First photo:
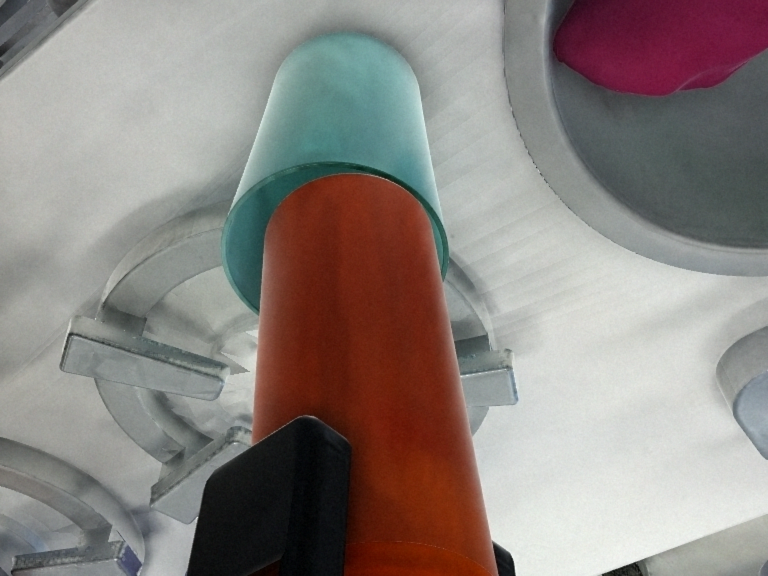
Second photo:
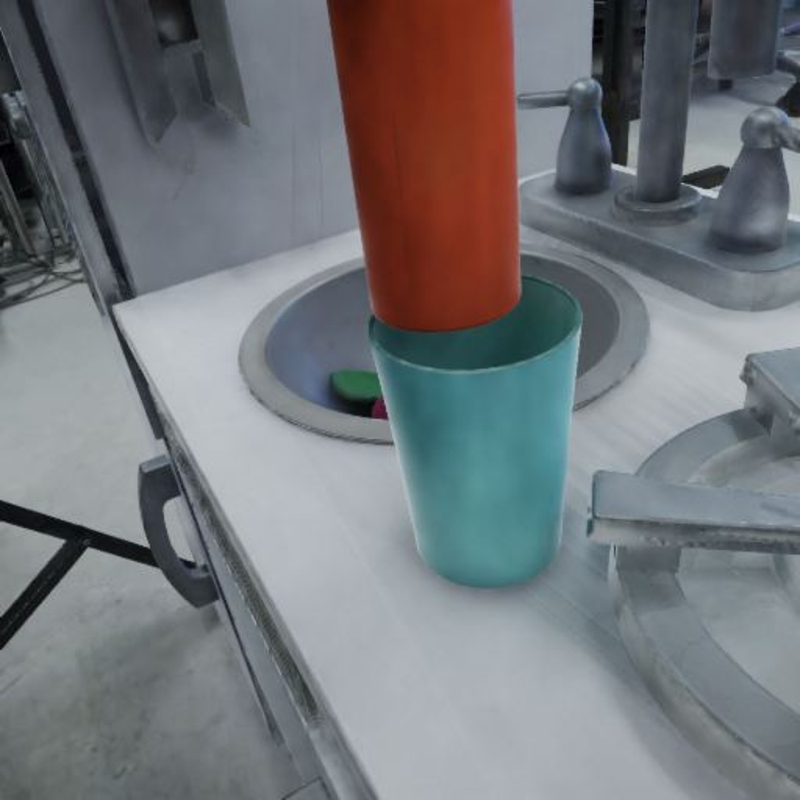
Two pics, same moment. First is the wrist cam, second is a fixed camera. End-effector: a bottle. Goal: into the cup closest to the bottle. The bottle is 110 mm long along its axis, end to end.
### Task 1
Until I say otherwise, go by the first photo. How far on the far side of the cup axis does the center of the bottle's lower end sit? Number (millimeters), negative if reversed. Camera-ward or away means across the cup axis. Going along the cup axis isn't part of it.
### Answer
-6.4

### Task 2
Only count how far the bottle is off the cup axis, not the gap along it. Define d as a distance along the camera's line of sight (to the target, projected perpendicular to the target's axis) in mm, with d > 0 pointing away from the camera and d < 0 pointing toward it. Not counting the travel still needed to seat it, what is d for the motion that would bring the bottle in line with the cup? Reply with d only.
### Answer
6.4

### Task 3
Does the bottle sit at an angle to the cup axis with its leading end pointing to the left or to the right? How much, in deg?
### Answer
Left, 4.1 degrees

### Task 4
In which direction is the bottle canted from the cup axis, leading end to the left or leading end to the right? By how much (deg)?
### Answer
Left, 4.1 degrees

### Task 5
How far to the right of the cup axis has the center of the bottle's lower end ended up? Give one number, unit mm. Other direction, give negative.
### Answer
2.6

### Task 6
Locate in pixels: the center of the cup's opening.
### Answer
[334, 259]

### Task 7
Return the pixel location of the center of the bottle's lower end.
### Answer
[349, 241]

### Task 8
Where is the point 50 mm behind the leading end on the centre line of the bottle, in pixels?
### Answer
[360, 431]

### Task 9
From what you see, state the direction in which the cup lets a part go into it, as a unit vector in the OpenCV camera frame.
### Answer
[0.01, -0.65, 0.76]

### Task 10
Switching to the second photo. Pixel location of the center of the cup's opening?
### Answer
[472, 315]

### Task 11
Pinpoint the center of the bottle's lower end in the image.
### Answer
[445, 303]

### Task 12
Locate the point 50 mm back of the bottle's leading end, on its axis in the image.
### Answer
[424, 62]

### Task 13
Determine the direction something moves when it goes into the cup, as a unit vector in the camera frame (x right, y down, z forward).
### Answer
[0.12, 0.82, 0.55]

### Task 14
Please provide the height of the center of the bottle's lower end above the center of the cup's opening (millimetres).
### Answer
1.7 mm

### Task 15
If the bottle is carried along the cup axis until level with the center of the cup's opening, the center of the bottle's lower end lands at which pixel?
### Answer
[446, 310]

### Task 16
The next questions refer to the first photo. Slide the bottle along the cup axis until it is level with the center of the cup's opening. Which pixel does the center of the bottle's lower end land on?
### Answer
[349, 235]
